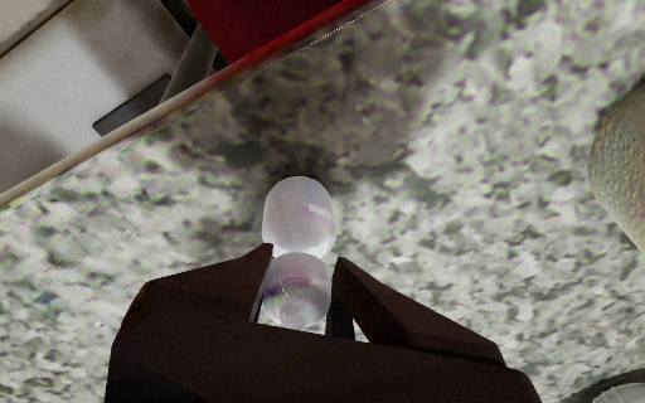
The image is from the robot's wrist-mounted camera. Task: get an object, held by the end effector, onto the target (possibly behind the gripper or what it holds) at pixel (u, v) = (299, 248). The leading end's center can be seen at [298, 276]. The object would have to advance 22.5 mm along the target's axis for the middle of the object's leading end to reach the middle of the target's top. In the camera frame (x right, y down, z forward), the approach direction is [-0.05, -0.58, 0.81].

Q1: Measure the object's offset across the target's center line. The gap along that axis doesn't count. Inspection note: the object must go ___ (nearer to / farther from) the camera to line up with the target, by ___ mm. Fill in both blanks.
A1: Farther from, 7.3 mm

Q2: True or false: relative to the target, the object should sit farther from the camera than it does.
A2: True
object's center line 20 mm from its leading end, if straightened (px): [299, 322]
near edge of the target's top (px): [299, 231]
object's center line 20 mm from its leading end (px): [294, 322]
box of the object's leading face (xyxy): [264, 250, 332, 300]

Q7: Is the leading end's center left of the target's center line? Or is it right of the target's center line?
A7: left

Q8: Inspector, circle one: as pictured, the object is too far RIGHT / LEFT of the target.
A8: Left
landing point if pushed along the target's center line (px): [297, 234]

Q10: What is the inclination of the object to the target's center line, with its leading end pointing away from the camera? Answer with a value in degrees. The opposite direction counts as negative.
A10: 1
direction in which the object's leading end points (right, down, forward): [0.02, -0.57, 0.82]

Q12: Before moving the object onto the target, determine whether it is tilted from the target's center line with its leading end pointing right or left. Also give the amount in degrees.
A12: right, 4 degrees

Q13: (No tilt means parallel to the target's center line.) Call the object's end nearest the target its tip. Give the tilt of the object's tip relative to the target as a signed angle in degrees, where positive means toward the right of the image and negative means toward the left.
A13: +4°
